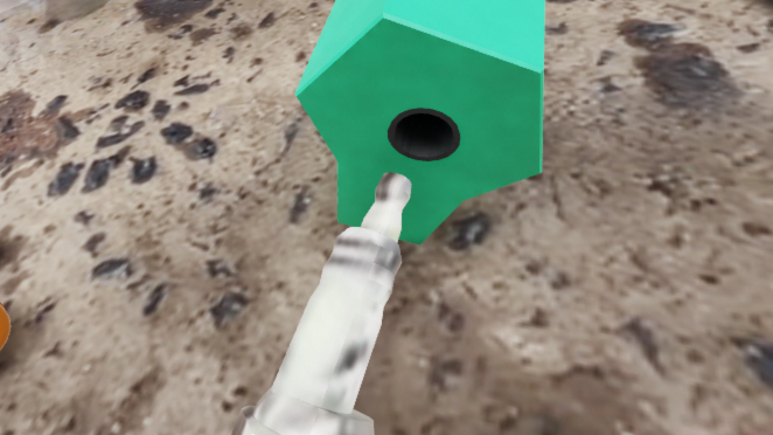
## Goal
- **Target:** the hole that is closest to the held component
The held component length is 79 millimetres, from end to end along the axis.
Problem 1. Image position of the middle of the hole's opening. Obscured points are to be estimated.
[423, 136]

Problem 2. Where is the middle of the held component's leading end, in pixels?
[397, 180]

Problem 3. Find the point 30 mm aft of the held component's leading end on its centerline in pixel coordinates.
[325, 364]

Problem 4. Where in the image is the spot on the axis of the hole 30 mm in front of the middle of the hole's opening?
[395, 271]

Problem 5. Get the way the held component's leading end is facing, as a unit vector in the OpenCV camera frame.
[0.33, -0.89, 0.33]

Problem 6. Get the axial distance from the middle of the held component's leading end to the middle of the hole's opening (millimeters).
17.9 mm

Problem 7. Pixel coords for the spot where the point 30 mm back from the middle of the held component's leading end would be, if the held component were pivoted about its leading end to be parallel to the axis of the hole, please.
[353, 370]

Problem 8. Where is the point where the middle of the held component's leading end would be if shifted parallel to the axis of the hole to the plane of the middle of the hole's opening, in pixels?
[415, 102]

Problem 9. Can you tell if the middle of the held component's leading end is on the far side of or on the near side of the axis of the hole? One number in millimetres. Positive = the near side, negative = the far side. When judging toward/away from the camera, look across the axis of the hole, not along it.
+8.7

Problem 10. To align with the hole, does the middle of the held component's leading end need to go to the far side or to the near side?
Far side

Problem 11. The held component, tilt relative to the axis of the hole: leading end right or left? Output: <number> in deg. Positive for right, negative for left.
+8

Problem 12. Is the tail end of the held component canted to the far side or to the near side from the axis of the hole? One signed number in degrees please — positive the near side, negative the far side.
-10

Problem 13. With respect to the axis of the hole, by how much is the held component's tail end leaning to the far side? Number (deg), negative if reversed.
+10
